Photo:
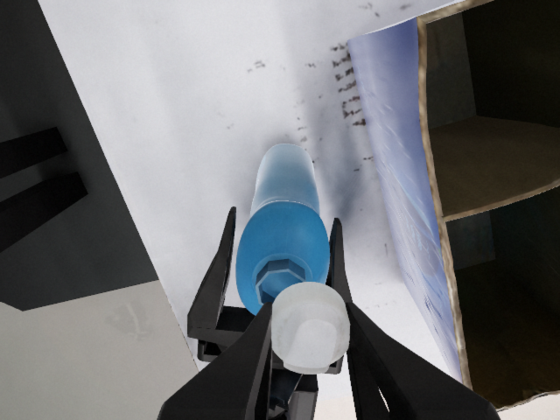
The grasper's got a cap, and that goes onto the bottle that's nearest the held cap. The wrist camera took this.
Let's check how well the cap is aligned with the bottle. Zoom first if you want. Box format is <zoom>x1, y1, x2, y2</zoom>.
<zoom>190, 200, 390, 400</zoom>
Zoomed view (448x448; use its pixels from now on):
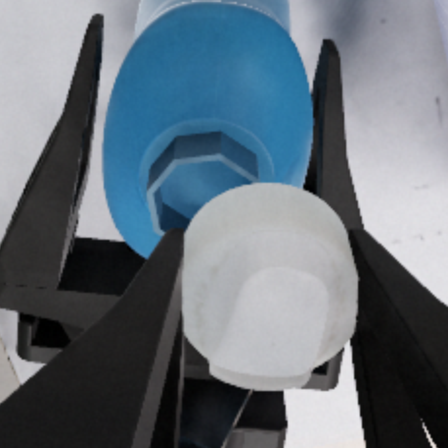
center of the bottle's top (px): (205, 205)
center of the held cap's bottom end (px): (265, 255)
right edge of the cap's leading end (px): (350, 253)
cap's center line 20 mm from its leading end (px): (271, 330)
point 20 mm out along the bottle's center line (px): (203, 262)
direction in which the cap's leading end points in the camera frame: [0.02, -0.38, 0.93]
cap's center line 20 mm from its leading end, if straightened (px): (271, 329)
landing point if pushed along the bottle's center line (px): (259, 179)
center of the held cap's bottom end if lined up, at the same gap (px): (202, 284)
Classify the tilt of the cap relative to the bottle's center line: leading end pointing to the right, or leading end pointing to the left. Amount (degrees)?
left, 0.1°
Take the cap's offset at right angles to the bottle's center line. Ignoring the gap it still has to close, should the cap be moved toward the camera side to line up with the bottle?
No
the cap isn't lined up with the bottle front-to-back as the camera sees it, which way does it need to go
back, away from the camera
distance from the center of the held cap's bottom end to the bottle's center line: 13.6 mm
